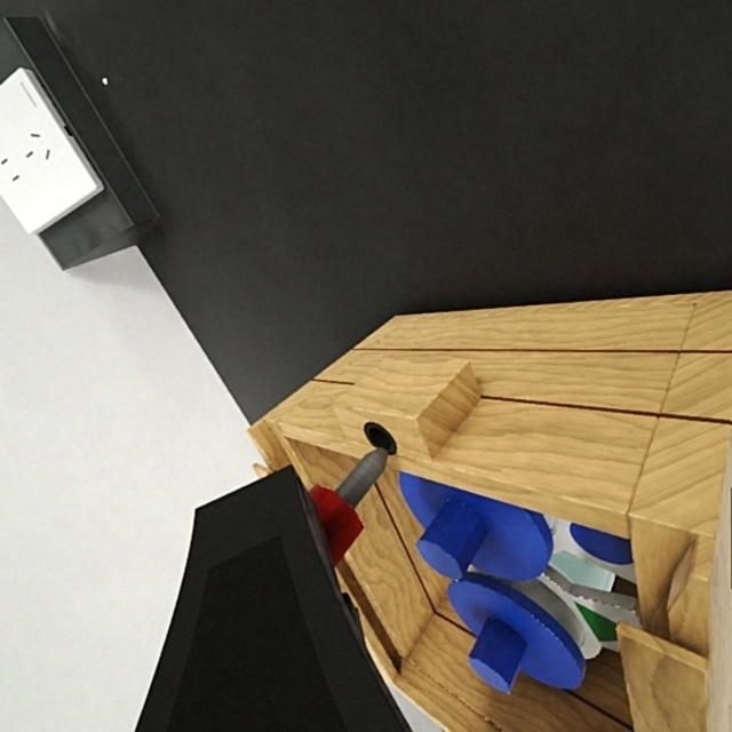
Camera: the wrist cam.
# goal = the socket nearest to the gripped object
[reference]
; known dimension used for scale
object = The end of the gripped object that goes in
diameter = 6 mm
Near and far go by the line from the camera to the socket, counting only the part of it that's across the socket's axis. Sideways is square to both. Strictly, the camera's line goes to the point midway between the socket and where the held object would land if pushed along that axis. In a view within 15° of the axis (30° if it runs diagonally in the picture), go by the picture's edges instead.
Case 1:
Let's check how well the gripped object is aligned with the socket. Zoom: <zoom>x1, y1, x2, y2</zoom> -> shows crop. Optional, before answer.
<zoom>290, 400, 430, 540</zoom>
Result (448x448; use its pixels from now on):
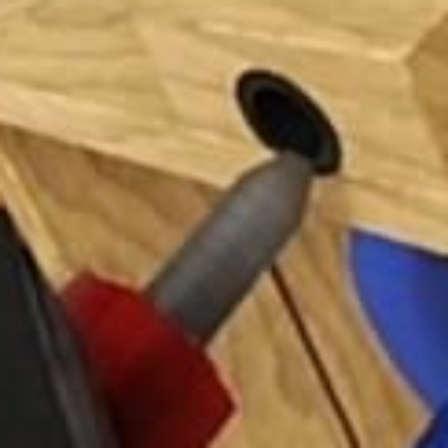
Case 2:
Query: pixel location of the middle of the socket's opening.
[287, 123]
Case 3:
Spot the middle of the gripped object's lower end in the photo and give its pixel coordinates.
[299, 163]
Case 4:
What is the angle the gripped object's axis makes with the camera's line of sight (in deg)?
63°
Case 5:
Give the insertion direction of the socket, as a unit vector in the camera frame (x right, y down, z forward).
[0.63, -0.52, 0.58]
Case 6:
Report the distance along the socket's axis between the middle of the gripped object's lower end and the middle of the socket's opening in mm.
3.1 mm
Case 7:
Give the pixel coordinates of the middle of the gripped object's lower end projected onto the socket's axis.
[263, 148]
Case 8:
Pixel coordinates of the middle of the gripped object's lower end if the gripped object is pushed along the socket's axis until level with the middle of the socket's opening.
[323, 137]
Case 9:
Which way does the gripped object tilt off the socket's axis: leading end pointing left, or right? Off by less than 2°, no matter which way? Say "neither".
Left
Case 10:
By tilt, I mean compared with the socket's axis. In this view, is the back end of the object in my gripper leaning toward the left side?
No
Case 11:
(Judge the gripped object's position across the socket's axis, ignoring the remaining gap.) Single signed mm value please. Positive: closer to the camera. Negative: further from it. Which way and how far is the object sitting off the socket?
2.4
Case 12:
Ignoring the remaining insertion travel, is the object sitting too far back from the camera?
No.
